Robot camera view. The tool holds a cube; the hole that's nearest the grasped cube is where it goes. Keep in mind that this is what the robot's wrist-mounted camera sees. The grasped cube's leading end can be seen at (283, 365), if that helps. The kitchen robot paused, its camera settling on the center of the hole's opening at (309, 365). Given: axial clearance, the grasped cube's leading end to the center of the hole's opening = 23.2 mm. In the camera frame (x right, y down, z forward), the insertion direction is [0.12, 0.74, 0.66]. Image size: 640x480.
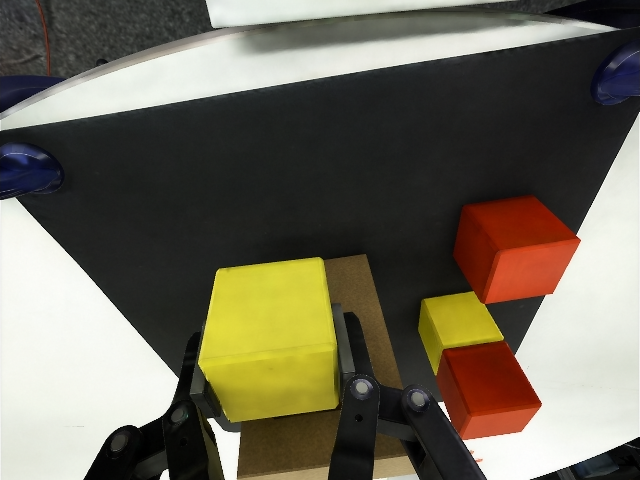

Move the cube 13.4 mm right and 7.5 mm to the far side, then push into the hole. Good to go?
No. Swing the cube's back end 4 degrees left, pivoting on its leading end. Then make that move, and slide it straight in.

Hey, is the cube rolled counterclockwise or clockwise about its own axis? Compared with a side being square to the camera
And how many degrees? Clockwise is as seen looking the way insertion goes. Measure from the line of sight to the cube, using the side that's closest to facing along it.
clockwise, 12 degrees
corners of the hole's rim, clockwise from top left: (265, 332), (348, 320), (364, 406), (261, 421)
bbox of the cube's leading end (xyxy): [228, 320, 338, 424]
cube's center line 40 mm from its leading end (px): (270, 315)
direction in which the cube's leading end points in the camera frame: [0.06, 0.77, 0.63]
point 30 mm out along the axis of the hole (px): (301, 336)
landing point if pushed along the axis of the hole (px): (291, 386)
